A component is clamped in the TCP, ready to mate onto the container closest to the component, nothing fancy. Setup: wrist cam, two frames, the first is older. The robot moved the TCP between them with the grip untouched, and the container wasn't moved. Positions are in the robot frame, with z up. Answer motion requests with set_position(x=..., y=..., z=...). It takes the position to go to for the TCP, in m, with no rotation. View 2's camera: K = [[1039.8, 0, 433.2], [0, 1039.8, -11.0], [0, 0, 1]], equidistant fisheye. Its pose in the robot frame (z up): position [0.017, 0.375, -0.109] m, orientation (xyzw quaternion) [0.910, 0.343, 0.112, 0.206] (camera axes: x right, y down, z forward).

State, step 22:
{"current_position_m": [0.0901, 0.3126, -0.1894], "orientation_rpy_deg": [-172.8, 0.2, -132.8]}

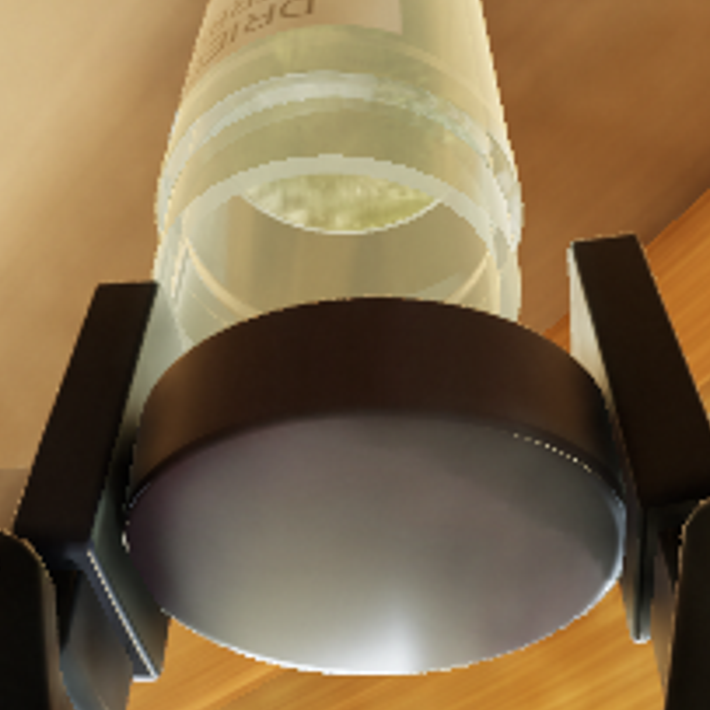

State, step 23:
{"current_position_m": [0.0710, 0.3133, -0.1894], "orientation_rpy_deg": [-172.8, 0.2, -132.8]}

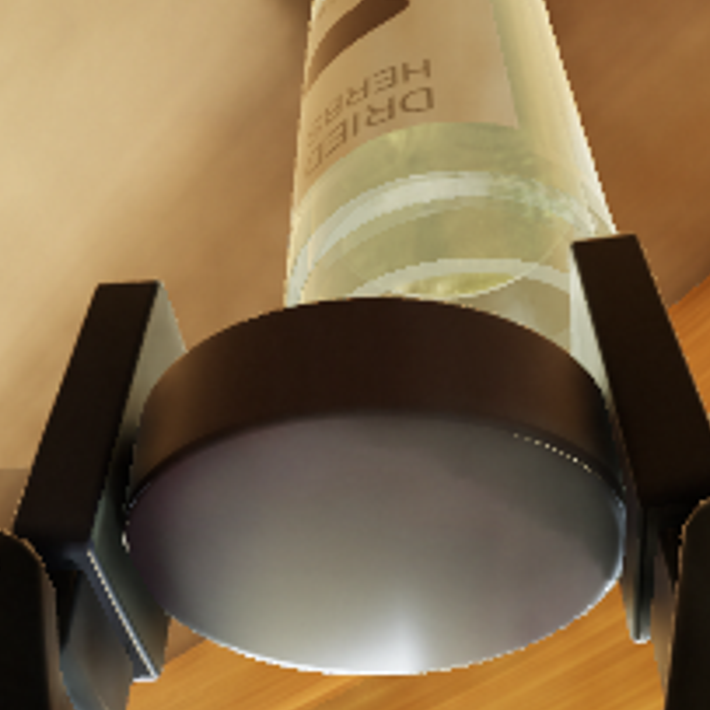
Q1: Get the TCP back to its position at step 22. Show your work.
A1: Now at [0.0710, 0.3133, -0.1894]
Move by [0.0191, -0.0007, 0.0000]
x: 0.0710 + 0.0191 = 0.0901
y: 0.3133 - 0.0007 = 0.3126
z: -0.1894 + 0.0000 = -0.1894
=> set_position(x=0.0901, y=0.3126, z=-0.1894)
